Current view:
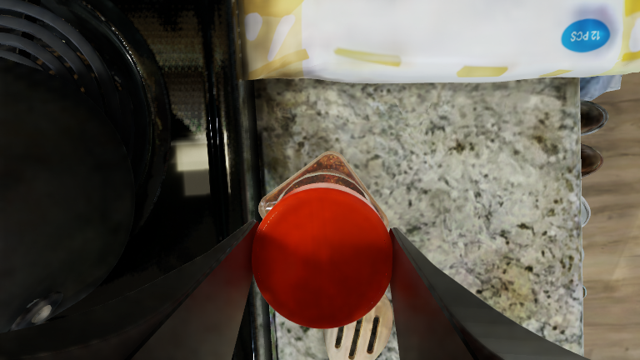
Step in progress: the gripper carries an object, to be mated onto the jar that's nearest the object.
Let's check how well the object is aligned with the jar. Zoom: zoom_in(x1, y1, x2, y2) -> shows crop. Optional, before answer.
zoom_in(250, 120, 490, 360)
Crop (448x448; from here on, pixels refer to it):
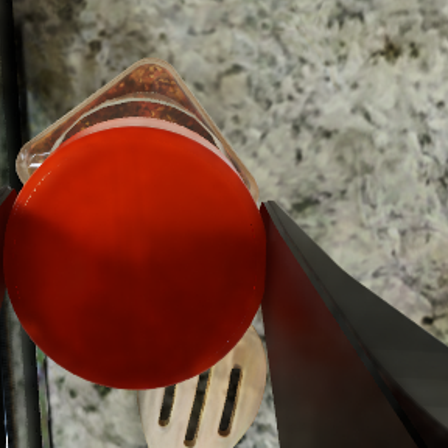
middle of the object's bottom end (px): x=136, y=235
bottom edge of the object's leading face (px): x=136, y=351
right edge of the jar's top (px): x=243, y=205
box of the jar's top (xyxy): [35, 101, 242, 305]
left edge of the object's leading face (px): x=18, y=234
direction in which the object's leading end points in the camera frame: [0.03, -0.05, 1.00]
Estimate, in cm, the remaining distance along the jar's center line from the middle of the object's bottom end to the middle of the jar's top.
Hard to tell from nearly end-on: probably 0 to 1.4 cm. A side view would help.
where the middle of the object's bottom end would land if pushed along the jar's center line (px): x=136, y=231
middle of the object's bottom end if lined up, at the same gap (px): x=138, y=207
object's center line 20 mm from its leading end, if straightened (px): x=135, y=259
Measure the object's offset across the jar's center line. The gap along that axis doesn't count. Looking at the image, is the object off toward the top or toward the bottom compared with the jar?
It's off toward the bottom of the image.
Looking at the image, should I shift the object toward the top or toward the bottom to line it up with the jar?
Shift it toward the top of the image.
